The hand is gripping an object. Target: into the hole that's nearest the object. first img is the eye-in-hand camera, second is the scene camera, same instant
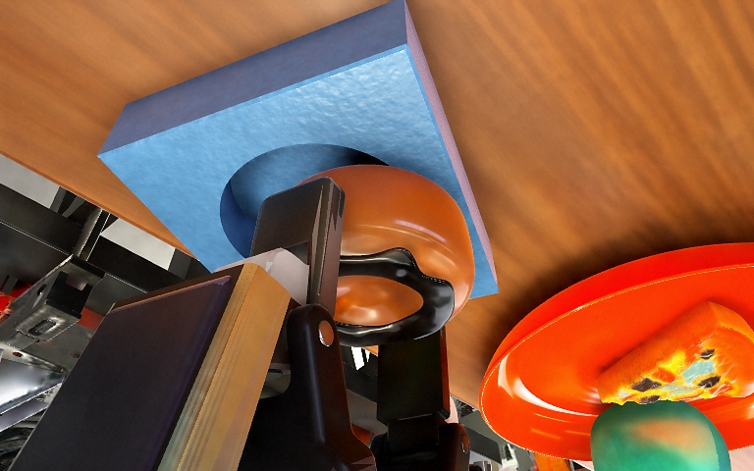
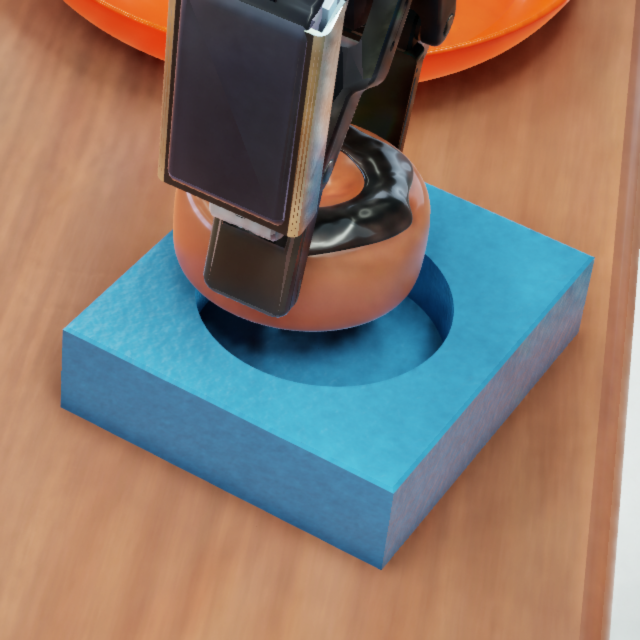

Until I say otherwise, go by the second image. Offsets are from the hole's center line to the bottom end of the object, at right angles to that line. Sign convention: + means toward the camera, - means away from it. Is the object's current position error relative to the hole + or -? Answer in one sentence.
The error is -.

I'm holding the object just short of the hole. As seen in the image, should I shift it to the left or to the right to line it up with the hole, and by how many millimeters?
To the right, 7.9 mm

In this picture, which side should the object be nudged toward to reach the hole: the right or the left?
It should be nudged toward the right.

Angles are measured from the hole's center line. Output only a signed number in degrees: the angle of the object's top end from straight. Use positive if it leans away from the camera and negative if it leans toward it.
3

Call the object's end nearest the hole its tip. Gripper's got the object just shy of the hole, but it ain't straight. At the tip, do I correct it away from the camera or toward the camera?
Away
